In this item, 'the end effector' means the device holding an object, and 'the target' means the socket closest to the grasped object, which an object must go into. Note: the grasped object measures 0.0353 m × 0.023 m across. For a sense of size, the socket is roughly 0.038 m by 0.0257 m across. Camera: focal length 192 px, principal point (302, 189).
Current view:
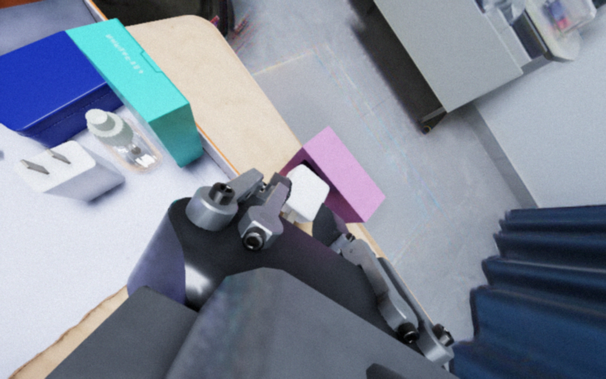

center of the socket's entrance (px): (312, 178)
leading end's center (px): (310, 177)
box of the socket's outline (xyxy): [295, 158, 331, 195]
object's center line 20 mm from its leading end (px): (300, 195)
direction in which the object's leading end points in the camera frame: [0.43, -0.77, 0.47]
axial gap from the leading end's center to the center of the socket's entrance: 7.0 mm
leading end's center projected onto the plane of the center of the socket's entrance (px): (315, 173)
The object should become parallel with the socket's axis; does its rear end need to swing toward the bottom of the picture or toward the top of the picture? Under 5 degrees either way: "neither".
up
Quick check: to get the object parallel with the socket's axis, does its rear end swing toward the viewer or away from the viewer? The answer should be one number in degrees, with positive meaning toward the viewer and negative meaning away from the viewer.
-6
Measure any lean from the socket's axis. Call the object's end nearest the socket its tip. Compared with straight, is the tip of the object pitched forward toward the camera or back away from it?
The tip is pitched back away from the camera.
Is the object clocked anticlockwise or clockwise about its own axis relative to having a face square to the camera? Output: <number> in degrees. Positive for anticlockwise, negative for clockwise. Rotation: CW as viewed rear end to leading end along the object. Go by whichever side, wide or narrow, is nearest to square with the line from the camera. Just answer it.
-20
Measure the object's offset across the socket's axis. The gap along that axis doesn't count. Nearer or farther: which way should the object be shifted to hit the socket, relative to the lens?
Farther
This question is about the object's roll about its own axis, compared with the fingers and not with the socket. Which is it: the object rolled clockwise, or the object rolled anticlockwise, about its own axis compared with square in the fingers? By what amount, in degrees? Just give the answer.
7 degrees clockwise
